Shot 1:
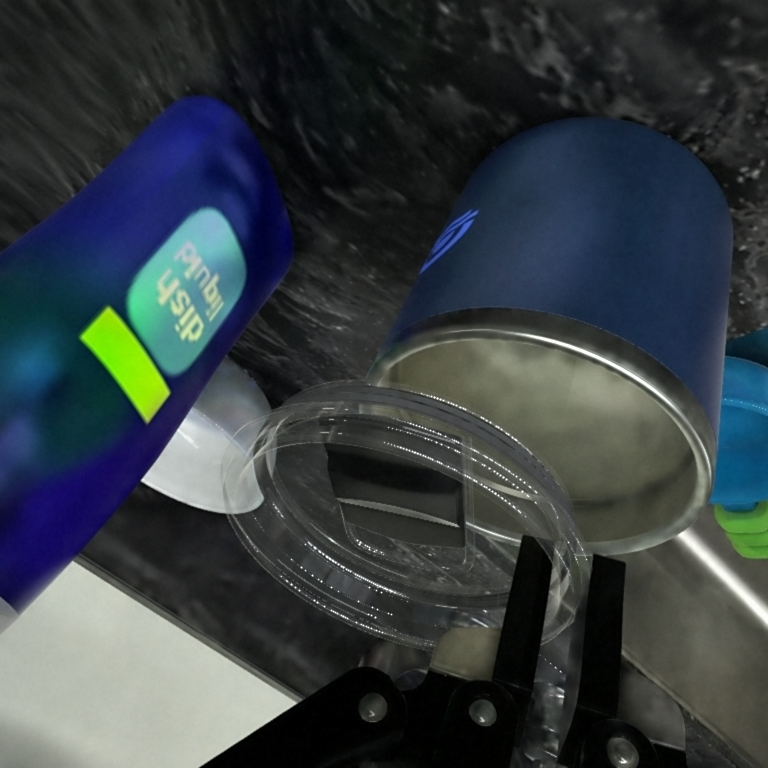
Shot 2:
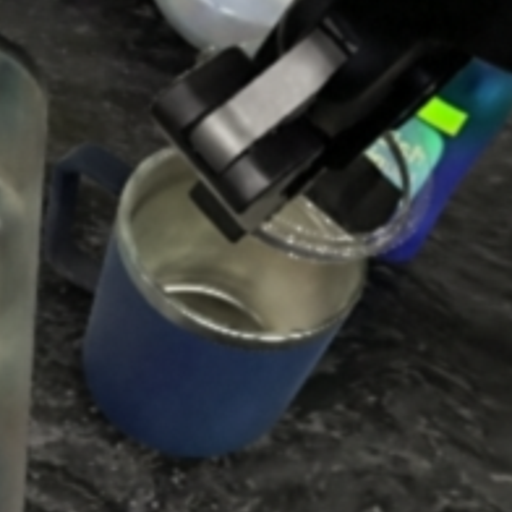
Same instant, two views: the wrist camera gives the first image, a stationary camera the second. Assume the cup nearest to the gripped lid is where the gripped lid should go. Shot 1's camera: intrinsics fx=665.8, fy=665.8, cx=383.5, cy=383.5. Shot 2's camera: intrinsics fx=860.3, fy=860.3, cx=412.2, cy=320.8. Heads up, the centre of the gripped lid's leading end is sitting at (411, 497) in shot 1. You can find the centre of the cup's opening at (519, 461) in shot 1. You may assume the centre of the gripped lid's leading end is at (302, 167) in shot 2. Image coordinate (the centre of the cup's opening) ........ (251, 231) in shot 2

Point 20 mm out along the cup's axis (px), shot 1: (499, 527)
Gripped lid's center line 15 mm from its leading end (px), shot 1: (392, 547)
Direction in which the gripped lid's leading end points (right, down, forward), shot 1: [0.33, -0.67, 0.67]
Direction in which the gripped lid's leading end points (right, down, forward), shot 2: [-0.45, 0.46, 0.76]
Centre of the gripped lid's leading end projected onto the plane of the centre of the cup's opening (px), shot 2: (286, 199)
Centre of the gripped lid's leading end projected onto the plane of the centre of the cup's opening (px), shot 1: (433, 441)
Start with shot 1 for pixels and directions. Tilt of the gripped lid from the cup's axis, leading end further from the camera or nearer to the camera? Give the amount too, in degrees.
Further, 5°
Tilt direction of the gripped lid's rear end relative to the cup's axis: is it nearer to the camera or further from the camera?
Nearer
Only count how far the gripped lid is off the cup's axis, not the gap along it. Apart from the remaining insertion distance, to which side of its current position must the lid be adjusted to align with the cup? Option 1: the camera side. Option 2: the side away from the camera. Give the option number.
1
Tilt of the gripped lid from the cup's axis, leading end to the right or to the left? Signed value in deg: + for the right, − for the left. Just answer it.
-1
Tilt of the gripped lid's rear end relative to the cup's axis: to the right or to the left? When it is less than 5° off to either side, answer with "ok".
ok
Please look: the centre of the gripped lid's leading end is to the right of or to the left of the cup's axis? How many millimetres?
Left, 23 mm
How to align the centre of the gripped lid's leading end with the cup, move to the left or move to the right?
Right
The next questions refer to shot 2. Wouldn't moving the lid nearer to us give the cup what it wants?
Yes
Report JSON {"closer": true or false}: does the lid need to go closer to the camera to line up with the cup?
{"closer": true}
